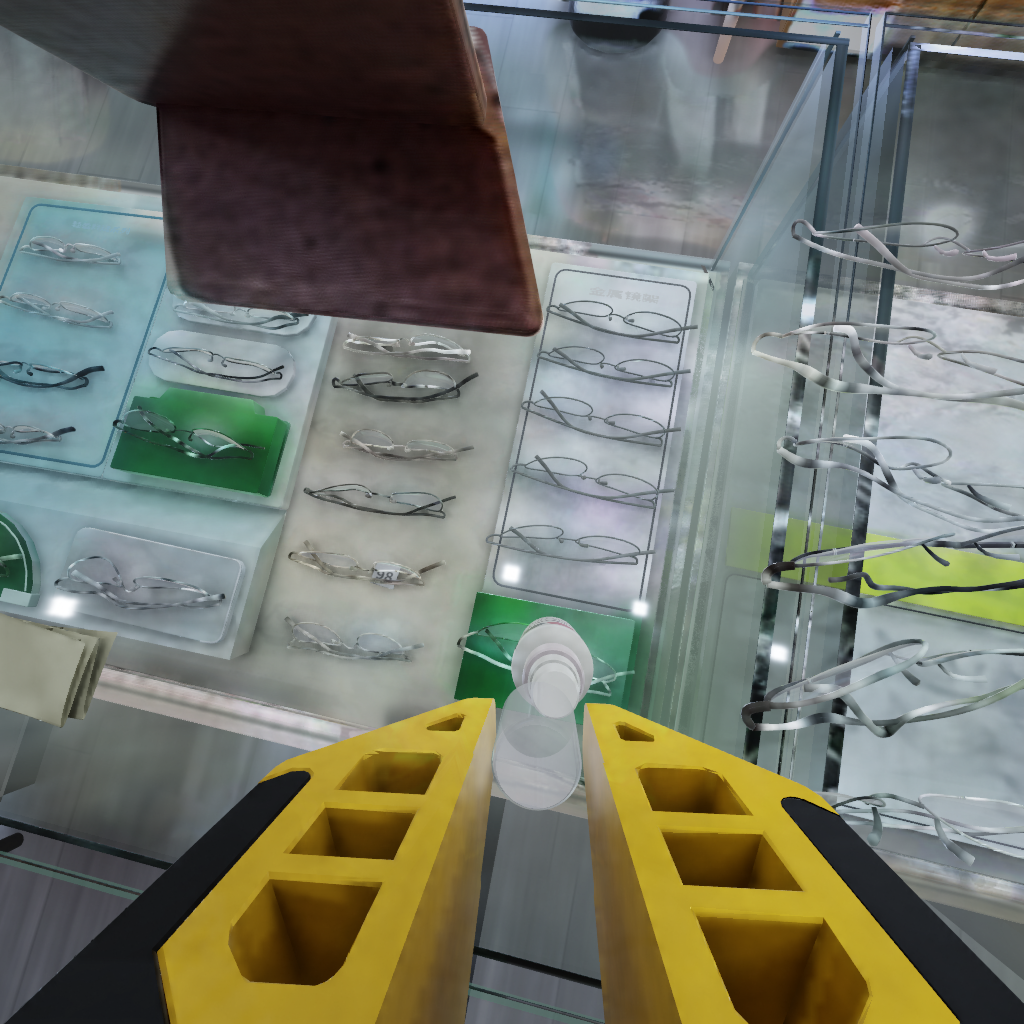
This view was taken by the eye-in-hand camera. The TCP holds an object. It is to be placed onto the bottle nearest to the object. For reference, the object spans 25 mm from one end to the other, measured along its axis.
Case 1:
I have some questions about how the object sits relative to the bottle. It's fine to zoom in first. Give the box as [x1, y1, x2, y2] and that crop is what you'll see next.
[450, 620, 630, 800]
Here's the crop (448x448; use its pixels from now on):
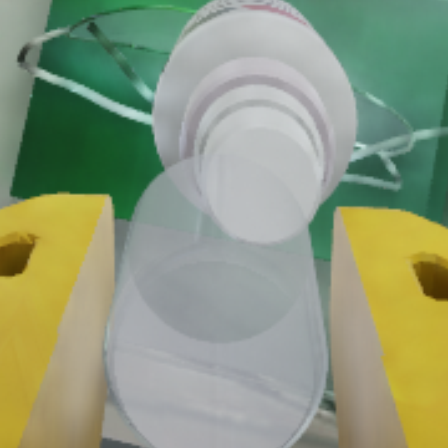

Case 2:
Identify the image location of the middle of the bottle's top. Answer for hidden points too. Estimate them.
(261, 184)

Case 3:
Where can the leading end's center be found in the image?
(218, 247)

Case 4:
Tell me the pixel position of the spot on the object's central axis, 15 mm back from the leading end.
(216, 310)

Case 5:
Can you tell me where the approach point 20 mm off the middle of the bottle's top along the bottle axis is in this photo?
(266, 231)

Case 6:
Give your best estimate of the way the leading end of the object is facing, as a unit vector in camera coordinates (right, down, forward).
[0.06, 0.09, 0.99]

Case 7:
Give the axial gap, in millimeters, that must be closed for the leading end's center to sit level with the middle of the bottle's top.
Can't tell exactly when looking along the axis: probably 12 to 27 mm. A look from the side would settle it.

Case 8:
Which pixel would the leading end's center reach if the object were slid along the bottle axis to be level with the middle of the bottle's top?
(220, 203)

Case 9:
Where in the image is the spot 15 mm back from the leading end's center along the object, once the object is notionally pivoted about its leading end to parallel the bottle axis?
(216, 296)

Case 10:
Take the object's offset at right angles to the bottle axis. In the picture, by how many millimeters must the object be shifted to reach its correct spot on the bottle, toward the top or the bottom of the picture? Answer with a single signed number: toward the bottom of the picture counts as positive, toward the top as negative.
-1.9 mm

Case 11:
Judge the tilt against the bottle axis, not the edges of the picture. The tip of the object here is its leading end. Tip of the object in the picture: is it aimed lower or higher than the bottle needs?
higher
